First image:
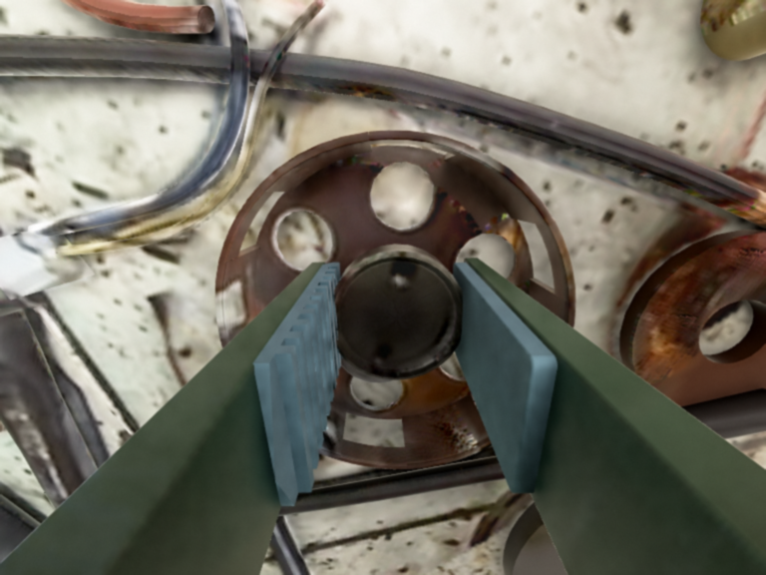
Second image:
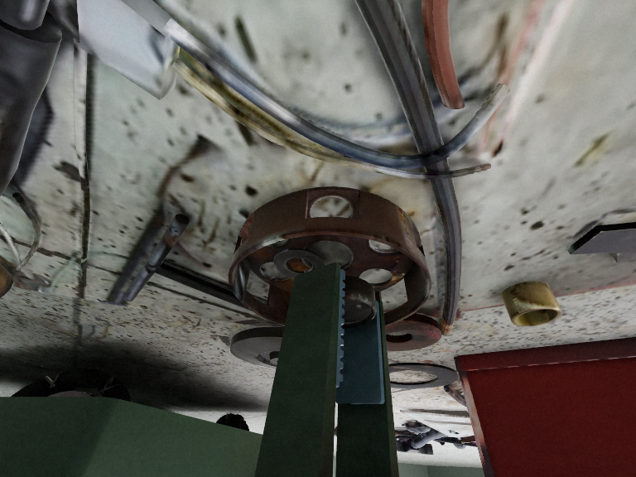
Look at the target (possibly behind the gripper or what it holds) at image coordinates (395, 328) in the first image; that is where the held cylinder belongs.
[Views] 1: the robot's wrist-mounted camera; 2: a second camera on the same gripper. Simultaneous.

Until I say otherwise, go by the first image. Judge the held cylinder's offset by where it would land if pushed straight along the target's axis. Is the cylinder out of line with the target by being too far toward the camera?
Yes
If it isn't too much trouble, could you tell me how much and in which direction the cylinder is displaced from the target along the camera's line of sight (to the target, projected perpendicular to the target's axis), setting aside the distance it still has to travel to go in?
7 mm toward the camera
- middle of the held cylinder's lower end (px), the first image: (395, 304)
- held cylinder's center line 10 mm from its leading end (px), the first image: (396, 319)
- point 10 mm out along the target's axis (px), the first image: (396, 346)
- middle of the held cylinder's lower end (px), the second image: (340, 292)
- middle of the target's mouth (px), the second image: (328, 295)
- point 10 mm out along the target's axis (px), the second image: (327, 313)
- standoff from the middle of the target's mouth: 1 mm
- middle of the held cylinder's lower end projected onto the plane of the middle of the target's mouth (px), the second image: (340, 291)
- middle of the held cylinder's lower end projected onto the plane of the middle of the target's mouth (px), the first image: (395, 303)
